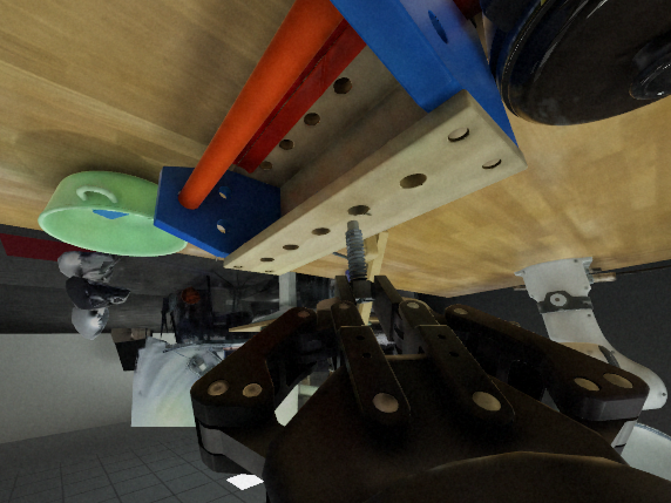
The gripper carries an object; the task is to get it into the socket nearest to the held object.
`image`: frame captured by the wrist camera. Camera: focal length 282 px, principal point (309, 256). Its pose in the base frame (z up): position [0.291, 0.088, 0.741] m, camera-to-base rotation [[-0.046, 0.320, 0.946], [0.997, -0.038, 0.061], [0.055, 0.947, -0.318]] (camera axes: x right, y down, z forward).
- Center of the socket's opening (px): (358, 210)
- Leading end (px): (352, 222)
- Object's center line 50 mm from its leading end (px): (360, 298)
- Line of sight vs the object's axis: 65°
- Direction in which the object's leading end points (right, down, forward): [-0.04, -0.94, 0.33]
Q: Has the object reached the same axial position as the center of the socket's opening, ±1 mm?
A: No
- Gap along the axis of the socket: 9 mm
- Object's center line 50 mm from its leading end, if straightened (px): (361, 299)
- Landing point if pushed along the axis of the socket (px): (351, 210)
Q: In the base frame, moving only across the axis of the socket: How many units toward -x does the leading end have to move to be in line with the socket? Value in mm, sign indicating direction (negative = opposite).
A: -1
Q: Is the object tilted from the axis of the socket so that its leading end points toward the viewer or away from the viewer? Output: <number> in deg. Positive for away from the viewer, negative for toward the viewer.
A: 1
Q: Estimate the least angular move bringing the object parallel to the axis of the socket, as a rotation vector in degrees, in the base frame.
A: [-1, 0, 0]
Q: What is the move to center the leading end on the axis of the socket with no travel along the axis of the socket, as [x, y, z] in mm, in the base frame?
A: [1.1, 5.1, 0.0]
